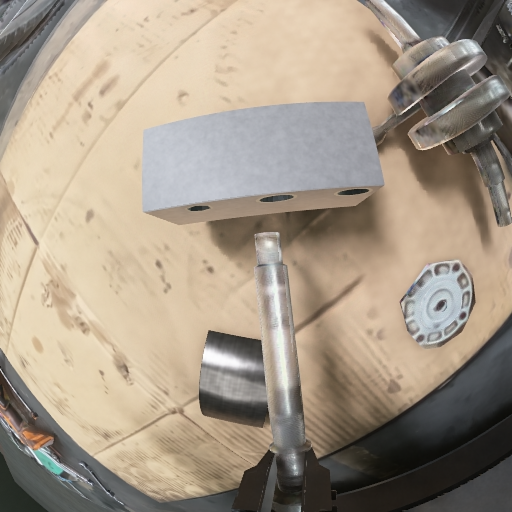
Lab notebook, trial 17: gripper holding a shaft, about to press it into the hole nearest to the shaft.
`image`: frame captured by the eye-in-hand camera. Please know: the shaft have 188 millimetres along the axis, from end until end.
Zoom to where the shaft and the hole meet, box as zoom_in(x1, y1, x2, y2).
zoom_in(160, 180, 360, 380)
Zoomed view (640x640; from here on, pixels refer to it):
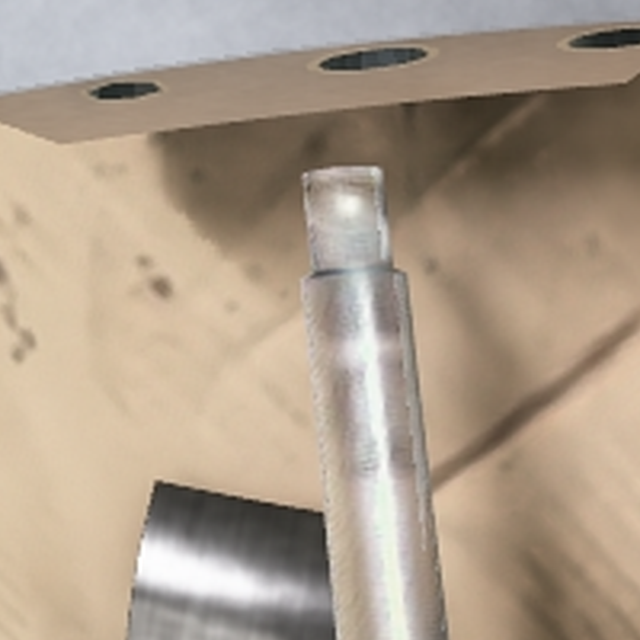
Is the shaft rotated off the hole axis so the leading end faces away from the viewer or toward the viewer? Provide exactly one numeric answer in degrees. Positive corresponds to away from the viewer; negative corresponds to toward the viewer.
3.8
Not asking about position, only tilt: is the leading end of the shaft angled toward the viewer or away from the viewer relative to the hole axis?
Away
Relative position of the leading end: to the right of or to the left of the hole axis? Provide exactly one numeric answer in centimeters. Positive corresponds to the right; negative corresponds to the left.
-0.67
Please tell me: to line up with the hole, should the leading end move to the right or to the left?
Right
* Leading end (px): (342, 170)
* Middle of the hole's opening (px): (373, 59)
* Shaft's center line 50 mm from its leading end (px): (376, 494)
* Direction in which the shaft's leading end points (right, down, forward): [-0.10, -0.99, 0.09]
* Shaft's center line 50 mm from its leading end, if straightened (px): (373, 489)
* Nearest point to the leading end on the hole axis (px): (385, 165)
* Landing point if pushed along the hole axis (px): (330, 66)
